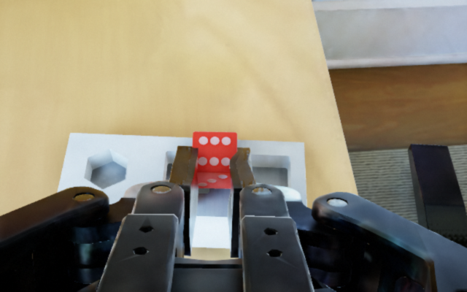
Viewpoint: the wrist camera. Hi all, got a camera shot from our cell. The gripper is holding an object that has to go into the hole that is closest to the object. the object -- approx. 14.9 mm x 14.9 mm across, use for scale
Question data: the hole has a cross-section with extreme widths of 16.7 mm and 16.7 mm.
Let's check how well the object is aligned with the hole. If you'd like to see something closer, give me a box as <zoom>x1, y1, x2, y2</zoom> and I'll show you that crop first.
<zoom>110, 80, 300, 270</zoom>
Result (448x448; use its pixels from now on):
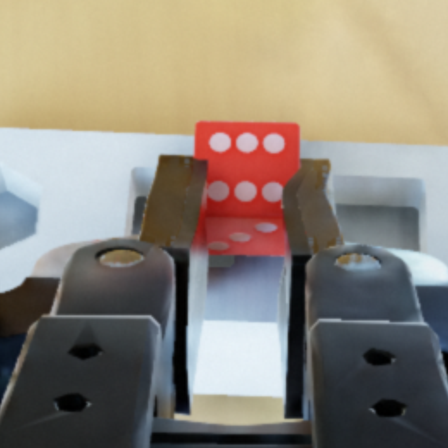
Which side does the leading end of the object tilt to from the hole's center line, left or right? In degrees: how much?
0.9° right
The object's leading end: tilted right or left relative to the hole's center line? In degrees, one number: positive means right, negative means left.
+0.9
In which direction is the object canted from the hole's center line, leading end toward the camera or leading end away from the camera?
away
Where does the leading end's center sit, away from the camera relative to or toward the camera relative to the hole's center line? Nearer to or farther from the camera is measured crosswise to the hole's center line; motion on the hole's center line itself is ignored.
toward
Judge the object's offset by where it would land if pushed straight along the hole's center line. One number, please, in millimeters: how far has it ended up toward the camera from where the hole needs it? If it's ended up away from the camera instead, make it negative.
+1.5 mm
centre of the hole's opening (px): (181, 215)
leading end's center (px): (247, 210)
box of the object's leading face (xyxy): [194, 164, 297, 257]
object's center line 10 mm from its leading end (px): (246, 181)
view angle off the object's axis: 24.1°
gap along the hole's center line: 3.6 mm
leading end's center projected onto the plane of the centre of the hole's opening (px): (246, 222)
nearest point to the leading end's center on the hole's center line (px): (180, 204)
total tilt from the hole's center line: 5.5°
